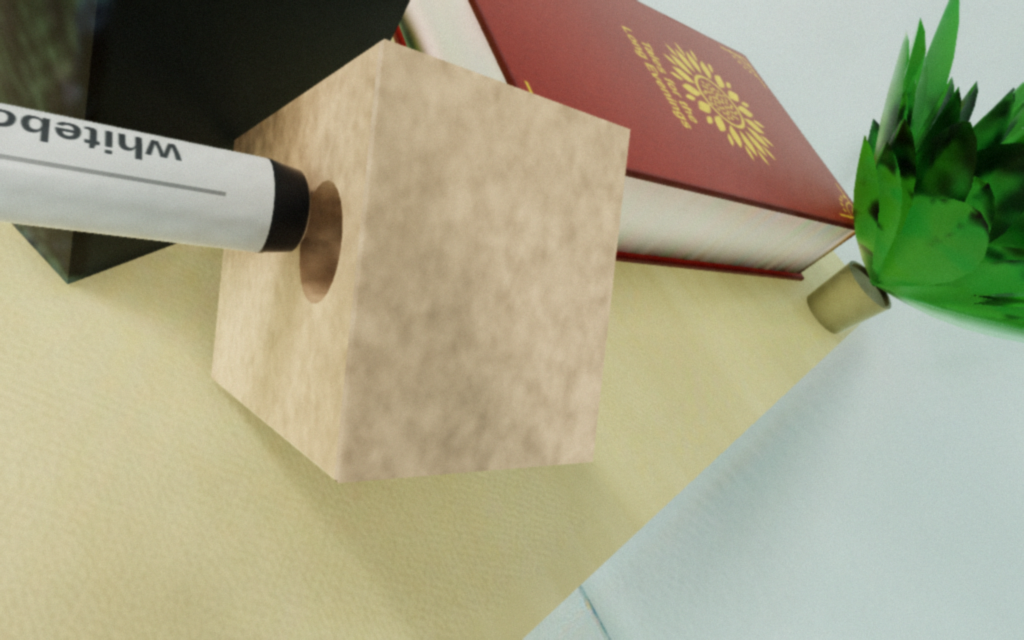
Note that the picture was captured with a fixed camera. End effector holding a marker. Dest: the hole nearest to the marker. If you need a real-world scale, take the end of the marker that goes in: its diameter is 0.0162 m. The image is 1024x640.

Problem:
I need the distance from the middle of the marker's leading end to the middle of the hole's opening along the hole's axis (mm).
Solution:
1.4
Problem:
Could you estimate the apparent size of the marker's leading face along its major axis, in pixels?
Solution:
83
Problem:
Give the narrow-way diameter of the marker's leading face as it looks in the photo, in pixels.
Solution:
26
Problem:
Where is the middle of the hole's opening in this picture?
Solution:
(319, 242)
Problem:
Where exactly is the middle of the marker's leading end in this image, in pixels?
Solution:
(299, 211)
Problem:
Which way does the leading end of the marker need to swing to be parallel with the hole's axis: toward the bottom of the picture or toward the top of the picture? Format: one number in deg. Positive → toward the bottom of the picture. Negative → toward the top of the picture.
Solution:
1
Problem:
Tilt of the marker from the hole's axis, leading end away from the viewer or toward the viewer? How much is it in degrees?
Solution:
1° away
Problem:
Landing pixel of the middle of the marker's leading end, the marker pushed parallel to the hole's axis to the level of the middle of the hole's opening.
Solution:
(307, 213)
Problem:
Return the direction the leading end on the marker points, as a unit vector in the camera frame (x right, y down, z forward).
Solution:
[0.80, 0.06, 0.60]
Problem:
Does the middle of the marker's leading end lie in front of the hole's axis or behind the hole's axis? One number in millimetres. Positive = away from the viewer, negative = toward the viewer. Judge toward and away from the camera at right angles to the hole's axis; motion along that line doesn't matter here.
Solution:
8.7
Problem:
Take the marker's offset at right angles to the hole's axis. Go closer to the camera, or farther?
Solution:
Closer.
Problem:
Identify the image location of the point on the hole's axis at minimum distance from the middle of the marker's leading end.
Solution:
(310, 241)
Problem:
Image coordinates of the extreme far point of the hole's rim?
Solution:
(300, 238)
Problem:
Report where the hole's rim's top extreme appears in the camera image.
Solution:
(327, 180)
